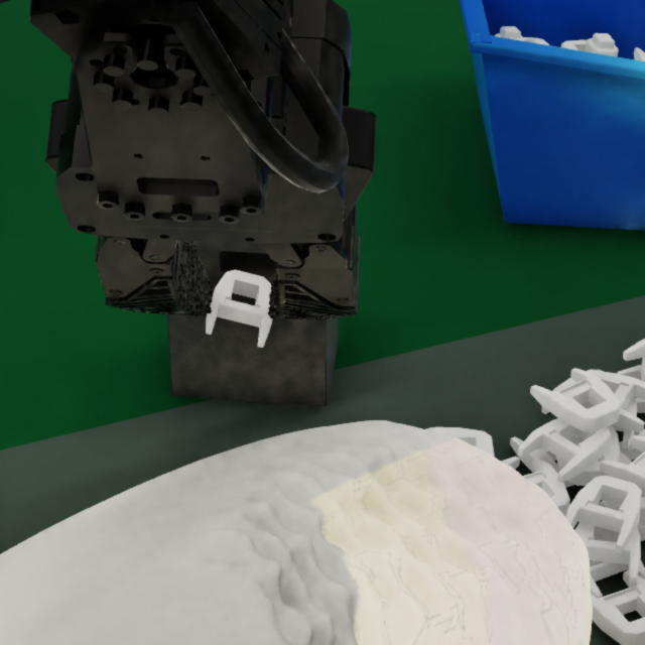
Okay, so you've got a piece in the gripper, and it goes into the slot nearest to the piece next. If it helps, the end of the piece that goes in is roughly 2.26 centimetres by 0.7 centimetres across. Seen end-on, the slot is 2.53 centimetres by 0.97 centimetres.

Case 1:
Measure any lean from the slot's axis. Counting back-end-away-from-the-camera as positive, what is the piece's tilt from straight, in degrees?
7 degrees

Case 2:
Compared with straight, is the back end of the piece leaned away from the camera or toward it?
Away from the camera

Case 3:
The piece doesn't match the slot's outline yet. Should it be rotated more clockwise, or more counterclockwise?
It should be rotated more counterclockwise.

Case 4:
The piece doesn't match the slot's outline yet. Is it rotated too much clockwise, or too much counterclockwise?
It's rotated too much clockwise.

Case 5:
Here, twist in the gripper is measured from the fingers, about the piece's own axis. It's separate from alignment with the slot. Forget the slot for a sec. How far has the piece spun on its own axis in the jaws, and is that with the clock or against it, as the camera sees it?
14 degrees with the clock

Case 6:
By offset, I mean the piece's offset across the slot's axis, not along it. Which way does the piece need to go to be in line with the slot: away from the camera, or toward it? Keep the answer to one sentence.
It needs to go toward the camera.

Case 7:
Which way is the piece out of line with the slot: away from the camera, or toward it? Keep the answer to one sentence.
It is out of line away from the camera.

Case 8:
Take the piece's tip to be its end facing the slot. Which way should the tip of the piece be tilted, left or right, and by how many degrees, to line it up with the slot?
Right, 2 degrees

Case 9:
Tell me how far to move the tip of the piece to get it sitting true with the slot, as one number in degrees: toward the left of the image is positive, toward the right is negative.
-2°

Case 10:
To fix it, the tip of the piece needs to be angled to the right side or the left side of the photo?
It needs to be angled to the right side.

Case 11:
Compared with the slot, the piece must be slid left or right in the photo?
Right

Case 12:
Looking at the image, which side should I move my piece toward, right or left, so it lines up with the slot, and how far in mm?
Right, 0.8 mm

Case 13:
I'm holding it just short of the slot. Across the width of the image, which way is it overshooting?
To the left.
